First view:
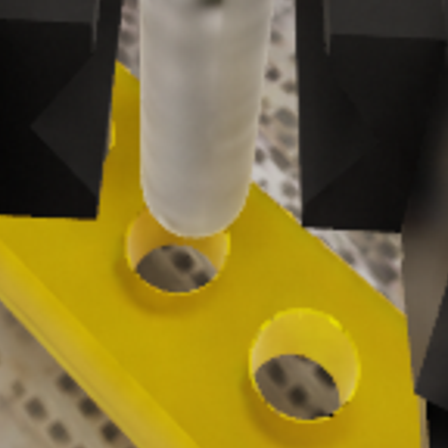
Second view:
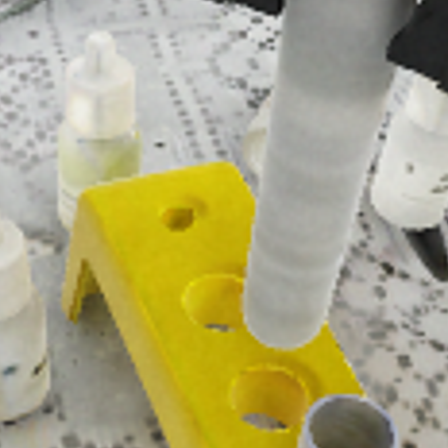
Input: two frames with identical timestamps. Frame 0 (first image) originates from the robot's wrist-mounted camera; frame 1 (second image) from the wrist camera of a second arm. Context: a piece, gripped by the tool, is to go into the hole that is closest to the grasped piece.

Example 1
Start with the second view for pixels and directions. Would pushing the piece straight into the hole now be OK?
Not yet. Tilt the piece's upper end 4° away from the camera, pivoting on its leading end. Move the piece 0.001 m right and 0.003 m towards the camera. Then guide it straight in.
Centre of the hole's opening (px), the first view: [177, 243]
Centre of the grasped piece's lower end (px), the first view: [194, 201]
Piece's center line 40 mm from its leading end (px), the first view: [204, 33]
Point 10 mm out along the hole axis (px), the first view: [179, 214]
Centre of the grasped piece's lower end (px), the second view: [280, 325]
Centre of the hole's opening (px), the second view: [270, 397]
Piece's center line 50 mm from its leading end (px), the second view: [320, 141]
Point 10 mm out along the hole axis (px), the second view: [277, 368]
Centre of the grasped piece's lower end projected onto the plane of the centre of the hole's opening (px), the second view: [266, 385]
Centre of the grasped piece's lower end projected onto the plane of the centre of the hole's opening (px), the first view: [189, 258]

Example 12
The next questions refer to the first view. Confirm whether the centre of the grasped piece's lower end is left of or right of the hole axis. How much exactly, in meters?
Right, 0.002 m

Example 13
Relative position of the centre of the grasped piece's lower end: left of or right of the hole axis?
Right
